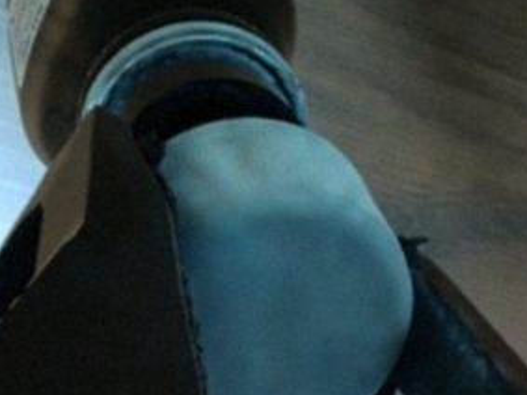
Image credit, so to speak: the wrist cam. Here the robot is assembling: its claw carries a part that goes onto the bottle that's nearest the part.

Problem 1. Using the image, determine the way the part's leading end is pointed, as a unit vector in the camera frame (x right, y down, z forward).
[-0.23, -0.35, 0.91]

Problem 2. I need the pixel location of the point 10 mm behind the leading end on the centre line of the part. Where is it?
(257, 297)

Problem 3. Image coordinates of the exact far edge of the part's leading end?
(283, 358)

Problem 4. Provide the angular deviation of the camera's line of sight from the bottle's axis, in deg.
27

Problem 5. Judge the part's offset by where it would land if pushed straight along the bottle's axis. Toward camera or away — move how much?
2.7 mm away from the camera.

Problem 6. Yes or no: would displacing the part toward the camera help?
No

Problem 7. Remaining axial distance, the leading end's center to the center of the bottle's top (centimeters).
2.32 cm

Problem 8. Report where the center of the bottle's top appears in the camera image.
(213, 174)

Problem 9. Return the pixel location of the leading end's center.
(236, 249)

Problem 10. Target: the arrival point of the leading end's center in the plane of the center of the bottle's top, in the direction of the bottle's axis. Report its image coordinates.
(198, 158)
